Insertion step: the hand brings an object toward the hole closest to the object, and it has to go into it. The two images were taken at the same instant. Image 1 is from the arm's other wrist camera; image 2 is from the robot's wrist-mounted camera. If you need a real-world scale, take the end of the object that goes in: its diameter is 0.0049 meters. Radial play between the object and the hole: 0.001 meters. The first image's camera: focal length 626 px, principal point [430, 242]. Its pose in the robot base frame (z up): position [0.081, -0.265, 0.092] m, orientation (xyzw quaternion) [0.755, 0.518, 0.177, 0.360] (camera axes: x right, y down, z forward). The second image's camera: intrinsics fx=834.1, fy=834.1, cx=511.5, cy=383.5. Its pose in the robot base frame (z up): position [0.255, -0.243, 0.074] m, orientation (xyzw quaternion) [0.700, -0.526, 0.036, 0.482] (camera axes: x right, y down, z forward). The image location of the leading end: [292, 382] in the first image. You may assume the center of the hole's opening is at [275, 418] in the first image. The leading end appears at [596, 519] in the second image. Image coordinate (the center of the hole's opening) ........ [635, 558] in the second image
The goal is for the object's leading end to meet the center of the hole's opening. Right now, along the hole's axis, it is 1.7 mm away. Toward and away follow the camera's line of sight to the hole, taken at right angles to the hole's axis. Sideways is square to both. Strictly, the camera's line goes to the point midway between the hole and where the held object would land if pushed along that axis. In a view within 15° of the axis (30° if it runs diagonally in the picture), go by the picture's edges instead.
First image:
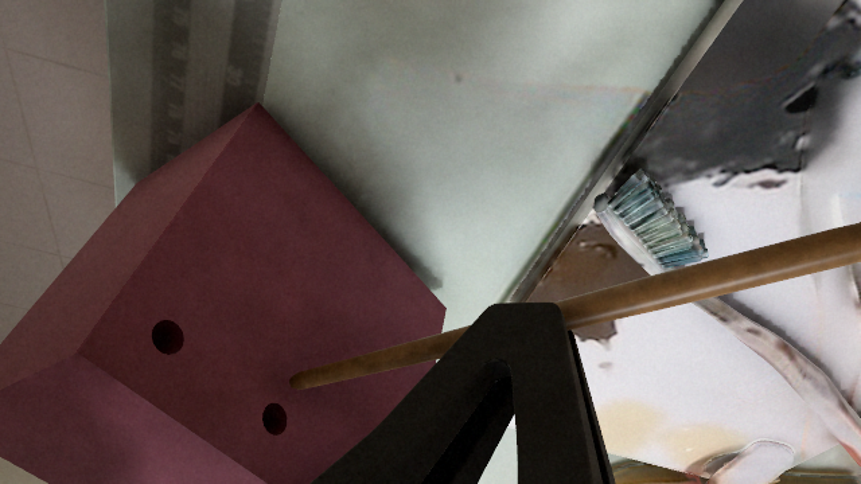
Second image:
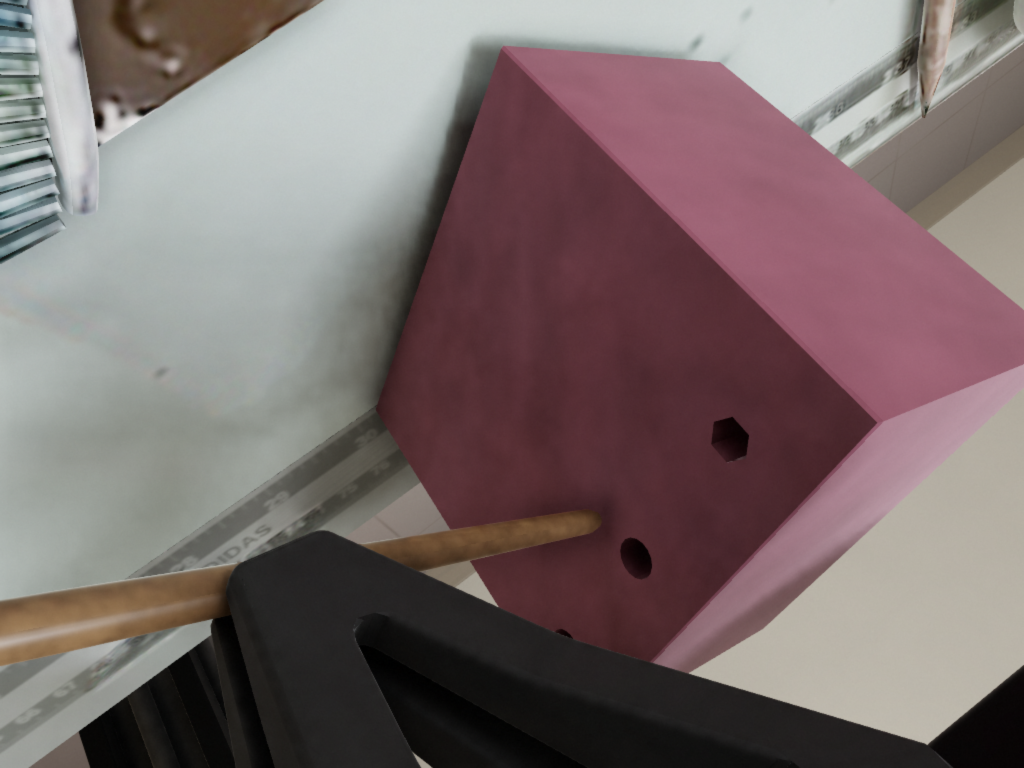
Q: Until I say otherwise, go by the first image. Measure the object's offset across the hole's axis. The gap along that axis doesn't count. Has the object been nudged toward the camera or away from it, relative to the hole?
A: Away from it
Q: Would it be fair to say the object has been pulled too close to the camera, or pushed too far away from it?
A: pushed
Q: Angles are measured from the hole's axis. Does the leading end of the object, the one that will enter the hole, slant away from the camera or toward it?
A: toward
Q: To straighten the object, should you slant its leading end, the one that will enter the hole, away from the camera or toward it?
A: away
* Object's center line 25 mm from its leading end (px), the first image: [388, 358]
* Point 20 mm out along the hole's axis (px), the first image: [342, 399]
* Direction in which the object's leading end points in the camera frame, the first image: [-0.89, 0.28, 0.36]
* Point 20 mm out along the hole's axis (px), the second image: [542, 600]
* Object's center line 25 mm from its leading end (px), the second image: [477, 542]
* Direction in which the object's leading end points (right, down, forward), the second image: [0.76, -0.02, 0.65]
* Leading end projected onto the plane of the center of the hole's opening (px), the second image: [603, 516]
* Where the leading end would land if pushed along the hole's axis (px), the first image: [287, 384]
